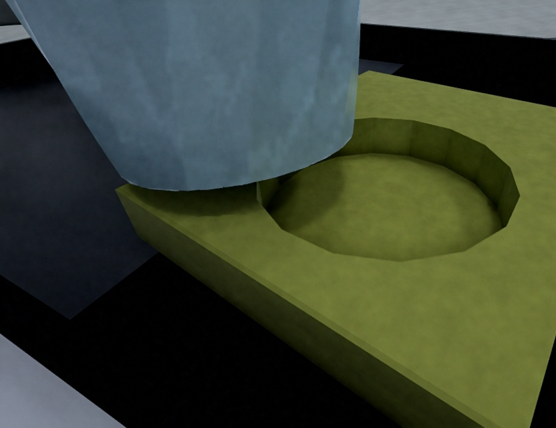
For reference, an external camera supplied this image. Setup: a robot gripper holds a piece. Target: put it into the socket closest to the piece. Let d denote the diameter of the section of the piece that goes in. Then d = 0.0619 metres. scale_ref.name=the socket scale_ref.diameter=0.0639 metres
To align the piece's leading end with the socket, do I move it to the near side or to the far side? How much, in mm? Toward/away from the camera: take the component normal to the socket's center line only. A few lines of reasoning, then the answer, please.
Leading end at (242, 139), socket at (383, 169)
Gap along the axis ≈ 5.1 mm
Pushed straight in, it lands at (245, 156)
Its miss has a component of 21.0 px to the far side
Scale that way ≈ 1.92 px/mm
Offset = 21.0 / 1.92 = 10.9 mm
=> 10.9 mm to the near side
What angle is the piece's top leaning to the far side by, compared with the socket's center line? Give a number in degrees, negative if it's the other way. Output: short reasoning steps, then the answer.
Leading end at (242, 139)
20 mm back along its center line: (222, 57)
If it were straight, that would be at (225, 59)
The difference has a component of 3.9 px to the far side
At about 1.37 px/mm, that's 3.9 / 1.37 = 2.8 mm
Its top leans asin(2.8 / 20) = 8° that way, so its leading end points to the near side
=> 8
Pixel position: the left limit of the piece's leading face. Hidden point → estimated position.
(128, 153)
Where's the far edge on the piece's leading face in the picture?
(255, 111)
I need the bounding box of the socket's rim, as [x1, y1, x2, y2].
[256, 117, 516, 261]
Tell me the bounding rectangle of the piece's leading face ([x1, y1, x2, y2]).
[119, 109, 353, 191]
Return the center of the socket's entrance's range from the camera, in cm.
9.1 cm
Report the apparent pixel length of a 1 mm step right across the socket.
3.9
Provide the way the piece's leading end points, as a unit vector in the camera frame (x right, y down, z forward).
[0.09, 0.86, 0.51]
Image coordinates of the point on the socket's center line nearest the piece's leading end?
(384, 151)
